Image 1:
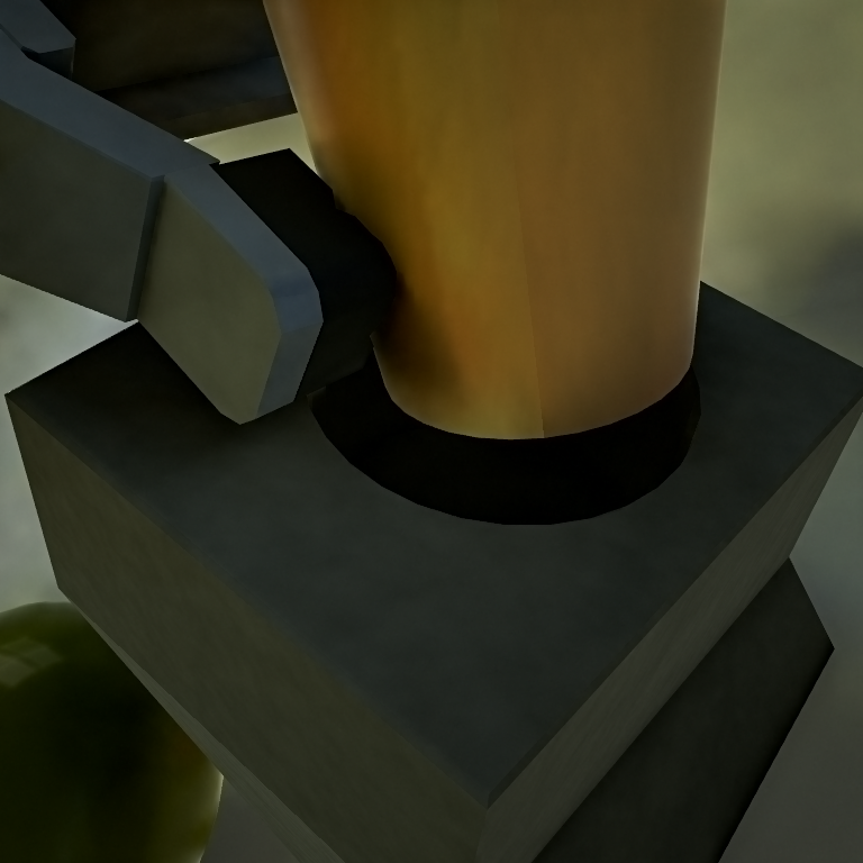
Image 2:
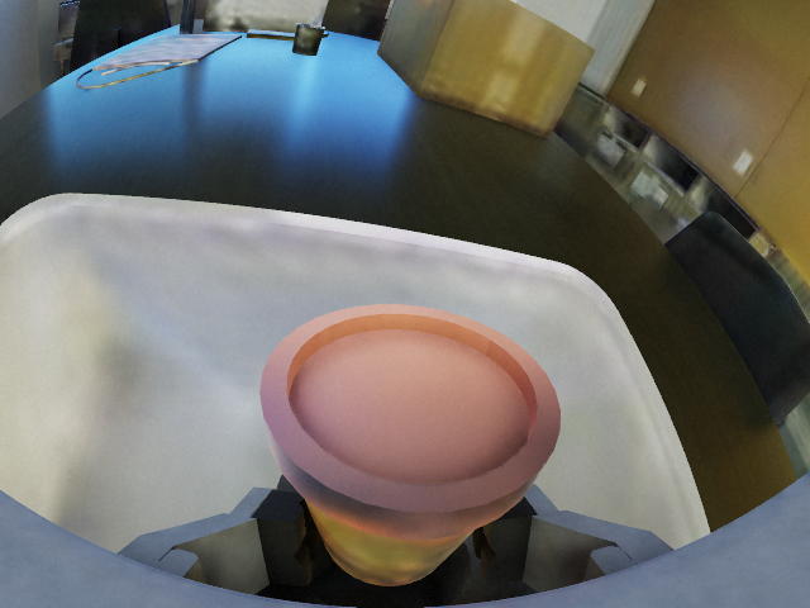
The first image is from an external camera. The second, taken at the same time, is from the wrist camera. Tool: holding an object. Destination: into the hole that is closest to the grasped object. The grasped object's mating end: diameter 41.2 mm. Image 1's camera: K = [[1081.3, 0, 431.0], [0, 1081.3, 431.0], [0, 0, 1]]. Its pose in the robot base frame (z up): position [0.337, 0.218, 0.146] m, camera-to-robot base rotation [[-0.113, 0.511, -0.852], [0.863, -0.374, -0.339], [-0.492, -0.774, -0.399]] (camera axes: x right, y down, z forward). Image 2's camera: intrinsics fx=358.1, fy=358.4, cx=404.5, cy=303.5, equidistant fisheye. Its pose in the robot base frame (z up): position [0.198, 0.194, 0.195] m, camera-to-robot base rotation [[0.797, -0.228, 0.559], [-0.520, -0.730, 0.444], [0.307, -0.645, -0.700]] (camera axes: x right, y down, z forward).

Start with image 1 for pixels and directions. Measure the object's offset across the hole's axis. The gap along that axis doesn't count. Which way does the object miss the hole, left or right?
right
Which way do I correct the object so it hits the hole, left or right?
left
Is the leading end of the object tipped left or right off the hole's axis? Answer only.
Right
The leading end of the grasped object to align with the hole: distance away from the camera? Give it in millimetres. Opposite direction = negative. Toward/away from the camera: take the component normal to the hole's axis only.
2.6
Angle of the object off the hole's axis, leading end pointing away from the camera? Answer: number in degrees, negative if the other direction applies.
-11
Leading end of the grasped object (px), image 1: (535, 355)
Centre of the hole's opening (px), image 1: (502, 371)
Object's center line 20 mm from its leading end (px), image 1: (518, 185)
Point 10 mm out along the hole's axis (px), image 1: (514, 305)
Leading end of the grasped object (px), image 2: (387, 527)
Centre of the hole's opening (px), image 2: (383, 551)
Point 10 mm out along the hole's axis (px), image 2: (387, 527)
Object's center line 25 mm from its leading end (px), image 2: (396, 478)
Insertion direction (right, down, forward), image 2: [-0.14, 0.98, 0.16]
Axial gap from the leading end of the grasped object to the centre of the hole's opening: 5.5 mm
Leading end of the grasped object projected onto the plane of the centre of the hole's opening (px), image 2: (385, 540)
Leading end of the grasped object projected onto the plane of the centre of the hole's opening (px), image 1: (528, 390)
